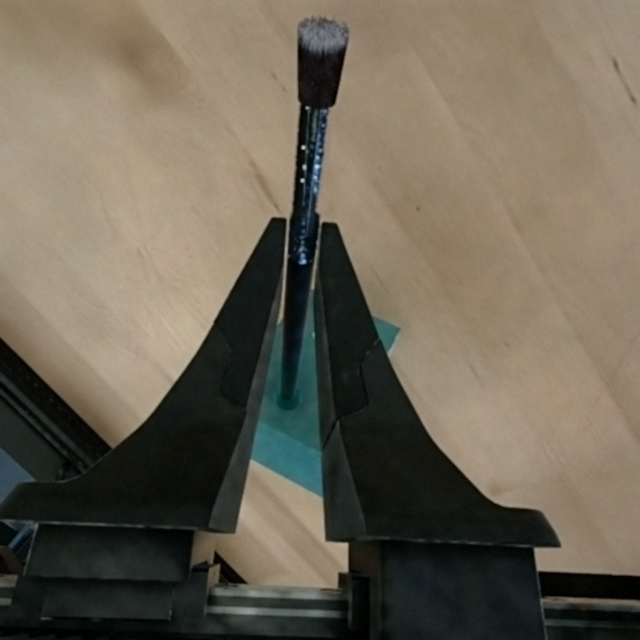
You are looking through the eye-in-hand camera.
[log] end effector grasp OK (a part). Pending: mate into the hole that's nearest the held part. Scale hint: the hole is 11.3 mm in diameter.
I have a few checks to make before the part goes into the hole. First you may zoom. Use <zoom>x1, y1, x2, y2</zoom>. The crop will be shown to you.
<zoom>250, 340, 350, 440</zoom>
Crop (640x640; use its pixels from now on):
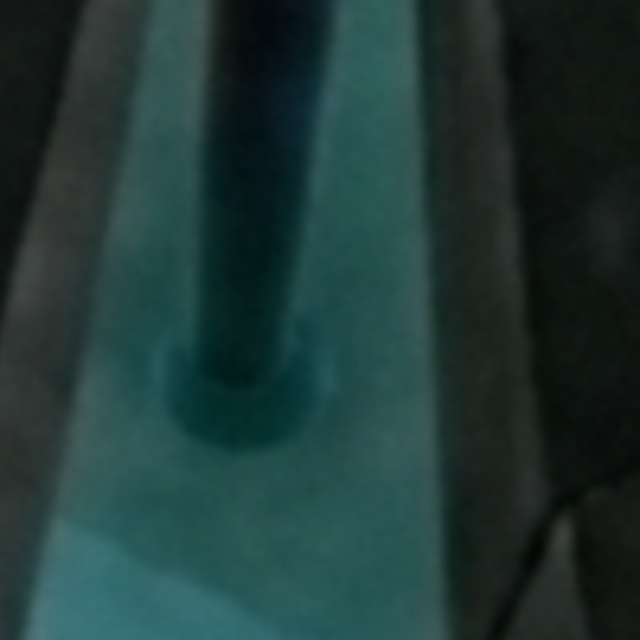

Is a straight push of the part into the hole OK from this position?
Yes. It's lined up and straight, so push it straight in.
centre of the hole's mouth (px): (242, 370)
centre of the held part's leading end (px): (237, 356)
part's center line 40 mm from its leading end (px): (272, 12)
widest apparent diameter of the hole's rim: 178 px
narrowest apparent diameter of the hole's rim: 161 px
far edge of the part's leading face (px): (241, 310)
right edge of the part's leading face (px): (288, 359)
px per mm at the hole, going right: 15.8
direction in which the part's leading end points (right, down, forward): [-0.10, 0.58, 0.81]
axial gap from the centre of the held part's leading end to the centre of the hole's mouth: 3 mm
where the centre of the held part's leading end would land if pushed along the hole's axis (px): (236, 374)
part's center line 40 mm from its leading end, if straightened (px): (263, 3)
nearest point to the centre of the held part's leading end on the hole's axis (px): (244, 352)
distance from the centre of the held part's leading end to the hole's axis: 0 mm
